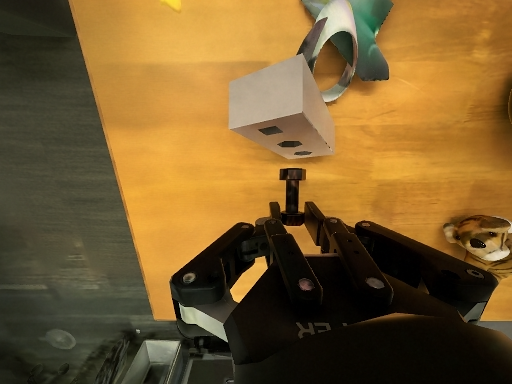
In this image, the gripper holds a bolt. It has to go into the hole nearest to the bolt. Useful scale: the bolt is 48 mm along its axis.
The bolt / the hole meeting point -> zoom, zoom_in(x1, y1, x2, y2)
zoom_in(230, 120, 360, 250)
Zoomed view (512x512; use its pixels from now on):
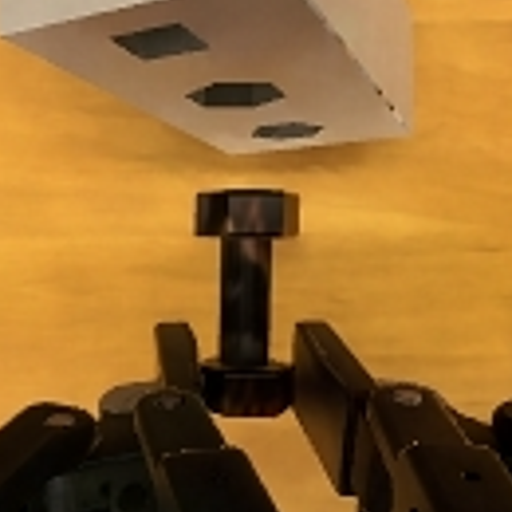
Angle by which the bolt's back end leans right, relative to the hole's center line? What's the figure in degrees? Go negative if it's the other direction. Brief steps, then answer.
Leading end at (247, 189)
30 mm back along its center line: (244, 326)
If it were straight, that would be at (247, 327)
The difference has a component of 3.4 px left
At about 4.66 px/mm, that's 3.4 / 4.66 = 0.7 mm
Its back end leans asin(0.7 / 30) = 1° that way, so its leading end points right
So: -1
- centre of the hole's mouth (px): (235, 96)
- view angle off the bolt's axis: 87 degrees
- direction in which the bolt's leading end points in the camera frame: [0.01, -1.00, -0.08]
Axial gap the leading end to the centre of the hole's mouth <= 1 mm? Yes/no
no
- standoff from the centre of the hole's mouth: 22.9 mm
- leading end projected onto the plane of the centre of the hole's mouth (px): (247, 86)
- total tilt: 7 degrees
